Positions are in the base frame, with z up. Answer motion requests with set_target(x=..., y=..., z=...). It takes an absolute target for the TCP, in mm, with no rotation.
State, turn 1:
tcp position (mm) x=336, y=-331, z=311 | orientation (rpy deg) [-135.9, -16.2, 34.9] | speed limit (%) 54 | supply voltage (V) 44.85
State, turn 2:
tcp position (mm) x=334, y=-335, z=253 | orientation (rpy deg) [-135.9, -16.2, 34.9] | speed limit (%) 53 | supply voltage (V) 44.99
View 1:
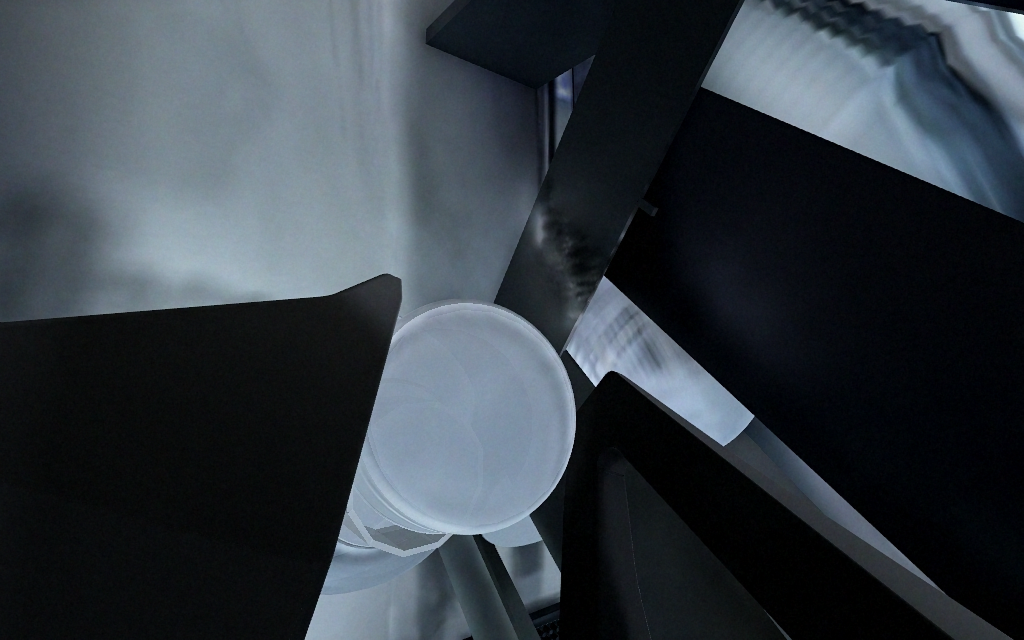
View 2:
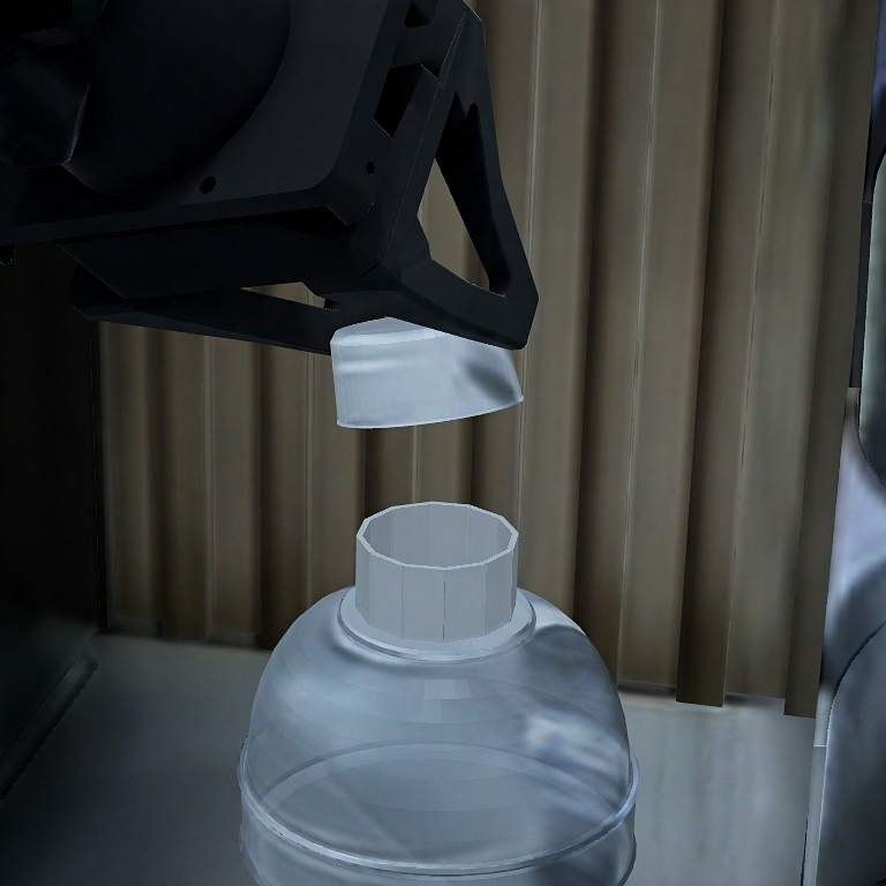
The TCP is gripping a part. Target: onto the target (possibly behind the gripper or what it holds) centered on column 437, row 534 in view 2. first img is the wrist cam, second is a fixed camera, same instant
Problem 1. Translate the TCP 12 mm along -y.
set_target(x=334, y=-347, z=253)
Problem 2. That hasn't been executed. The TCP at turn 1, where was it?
x=336, y=-331, z=311
